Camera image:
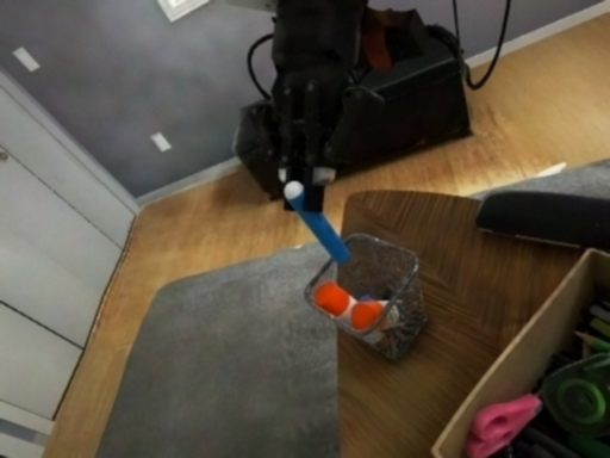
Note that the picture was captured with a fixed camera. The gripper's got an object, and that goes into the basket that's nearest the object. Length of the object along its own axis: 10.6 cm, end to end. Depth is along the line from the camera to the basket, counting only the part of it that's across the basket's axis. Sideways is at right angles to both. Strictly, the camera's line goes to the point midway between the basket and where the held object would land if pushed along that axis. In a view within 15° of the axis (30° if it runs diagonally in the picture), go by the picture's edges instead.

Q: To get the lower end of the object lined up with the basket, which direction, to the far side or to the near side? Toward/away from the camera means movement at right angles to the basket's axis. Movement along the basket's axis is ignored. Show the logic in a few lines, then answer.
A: Bottom at (342, 256), basket at (357, 278)
Gap along the axis ≈ 20.4 mm
Pushed straight in, it lands at (350, 268)
Its miss has a component of 12.8 px to the far side
Scale that way ≈ 0.75 px/mm
Offset = 12.8 / 0.75 = 17.1 mm
=> near side
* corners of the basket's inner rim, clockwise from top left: (352, 232), (419, 259), (363, 336), (301, 295)
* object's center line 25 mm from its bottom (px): (331, 242)
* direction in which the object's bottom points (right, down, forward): [0.48, 0.61, 0.63]
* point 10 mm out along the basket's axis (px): (353, 273)
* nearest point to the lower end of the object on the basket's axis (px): (349, 267)
